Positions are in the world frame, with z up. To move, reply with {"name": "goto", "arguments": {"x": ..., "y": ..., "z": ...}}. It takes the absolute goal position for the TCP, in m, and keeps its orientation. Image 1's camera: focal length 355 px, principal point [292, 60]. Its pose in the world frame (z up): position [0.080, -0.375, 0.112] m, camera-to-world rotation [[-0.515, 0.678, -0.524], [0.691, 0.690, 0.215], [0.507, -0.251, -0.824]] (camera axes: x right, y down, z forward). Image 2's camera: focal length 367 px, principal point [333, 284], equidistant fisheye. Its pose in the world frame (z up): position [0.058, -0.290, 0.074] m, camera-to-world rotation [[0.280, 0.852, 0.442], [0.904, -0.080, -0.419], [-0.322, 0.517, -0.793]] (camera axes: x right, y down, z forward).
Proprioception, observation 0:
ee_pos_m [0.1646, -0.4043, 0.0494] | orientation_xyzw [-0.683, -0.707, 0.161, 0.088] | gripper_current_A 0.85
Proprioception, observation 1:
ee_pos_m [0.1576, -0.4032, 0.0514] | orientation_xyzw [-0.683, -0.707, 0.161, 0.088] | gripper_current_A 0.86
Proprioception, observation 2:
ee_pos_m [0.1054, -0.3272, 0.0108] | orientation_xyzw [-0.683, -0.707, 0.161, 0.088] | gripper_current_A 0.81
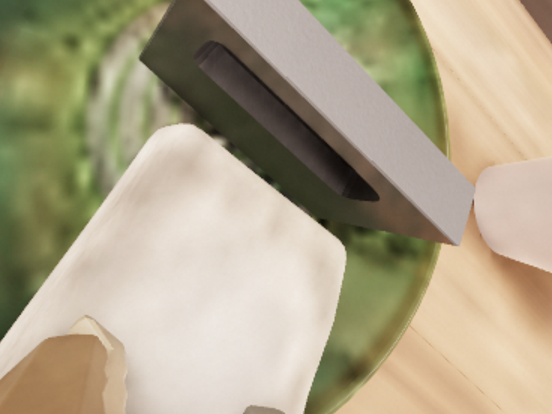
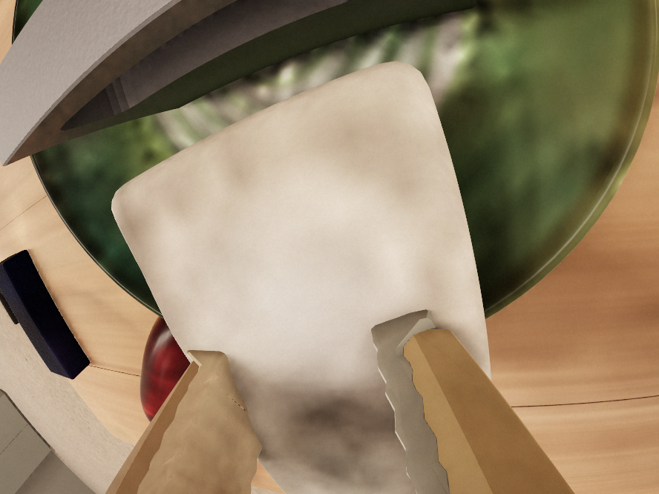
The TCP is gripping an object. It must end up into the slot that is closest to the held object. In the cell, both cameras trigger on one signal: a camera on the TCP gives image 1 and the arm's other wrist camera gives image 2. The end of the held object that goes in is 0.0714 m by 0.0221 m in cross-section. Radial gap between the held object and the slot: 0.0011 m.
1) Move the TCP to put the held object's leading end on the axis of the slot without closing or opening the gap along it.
{"name": "goto", "arguments": {"x": 0.1054, "y": -0.3328, "z": 0.0143}}
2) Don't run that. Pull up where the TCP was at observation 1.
[0.1576, -0.4032, 0.0514]
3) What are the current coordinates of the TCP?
[0.1054, -0.3272, 0.0108]
